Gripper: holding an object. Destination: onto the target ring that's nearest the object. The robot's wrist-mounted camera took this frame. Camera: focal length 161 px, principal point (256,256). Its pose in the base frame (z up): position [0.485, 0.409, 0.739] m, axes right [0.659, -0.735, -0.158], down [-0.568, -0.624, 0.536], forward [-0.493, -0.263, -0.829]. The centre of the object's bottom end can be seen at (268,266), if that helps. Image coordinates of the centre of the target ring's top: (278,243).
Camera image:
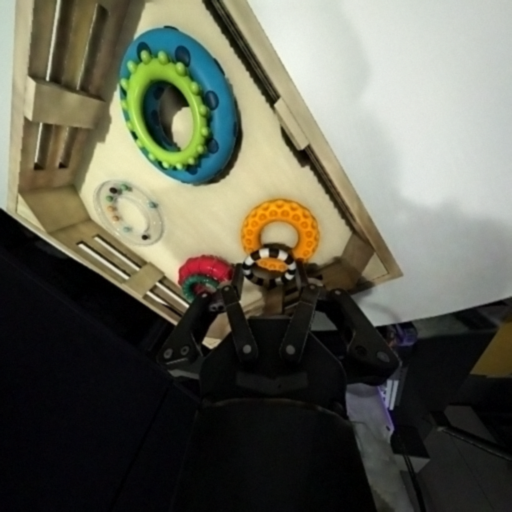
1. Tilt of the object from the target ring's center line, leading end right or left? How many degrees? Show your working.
Leading end at (268,266)
10 mm back along its center line: (268,272)
If it were straight, that would be at (268,271)
The difference has a component of 1.1 px right
At about 0.91 px/mm, that's 1.1 / 0.91 = 1.2 mm
Its back end leans asin(1.2 / 10) = 7° that way, so its leading end points left
Final answer: Left, 7°
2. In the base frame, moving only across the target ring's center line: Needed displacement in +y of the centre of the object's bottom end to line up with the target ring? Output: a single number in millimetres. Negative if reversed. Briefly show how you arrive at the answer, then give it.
Move right ≈ 7.0 mm, along [0.63, -0.78, 0.00]
Move away from the camera ≈ -26.3 mm, along [-0.78, -0.63, 0.00]
y: 7.0 × -0.78 + -26.3 × -0.63 = 11.1 mm
Final answer: 11.1
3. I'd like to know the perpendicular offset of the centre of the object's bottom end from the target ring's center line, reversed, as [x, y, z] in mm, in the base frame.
[24.9, 11.1, 0.0]
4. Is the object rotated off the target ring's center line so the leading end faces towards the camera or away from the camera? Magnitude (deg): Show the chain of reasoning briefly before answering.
If it were straight, the object would be seen about 37° from end-on
It's seen about 48° from end-on
Its back end leans 48 - 37 = 11° away from the camera, so its leading end points towards the camera
Final answer: Towards, 11°
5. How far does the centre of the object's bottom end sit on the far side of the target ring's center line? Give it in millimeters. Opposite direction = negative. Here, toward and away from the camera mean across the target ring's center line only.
26.3
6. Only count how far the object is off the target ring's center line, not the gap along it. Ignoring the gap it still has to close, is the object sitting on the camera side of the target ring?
No
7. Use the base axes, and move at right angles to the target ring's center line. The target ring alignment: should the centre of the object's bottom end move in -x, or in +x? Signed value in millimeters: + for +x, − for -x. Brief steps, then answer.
Move right ≈ 7.0 mm, along [0.63, -0.78, 0.00]
Move away from the camera ≈ -26.3 mm, along [-0.78, -0.63, 0.00]
x: 7.0 × 0.63 + -26.3 × -0.78 = 24.9 mm
Final answer: 24.9
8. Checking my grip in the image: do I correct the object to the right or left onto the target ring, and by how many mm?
Right, 7.0 mm
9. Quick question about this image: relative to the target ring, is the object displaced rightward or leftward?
It's displaced leftward.
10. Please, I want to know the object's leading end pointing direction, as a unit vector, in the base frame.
[0.07, 0.22, -0.97]
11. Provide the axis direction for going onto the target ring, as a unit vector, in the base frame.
[0.00, 0.00, -1.00]
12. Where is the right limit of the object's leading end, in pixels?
(294,267)
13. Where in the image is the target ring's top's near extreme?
(283,208)
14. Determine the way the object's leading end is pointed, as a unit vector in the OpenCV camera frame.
[0.04, -0.70, 0.72]
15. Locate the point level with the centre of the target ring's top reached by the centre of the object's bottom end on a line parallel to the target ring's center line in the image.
(269,262)
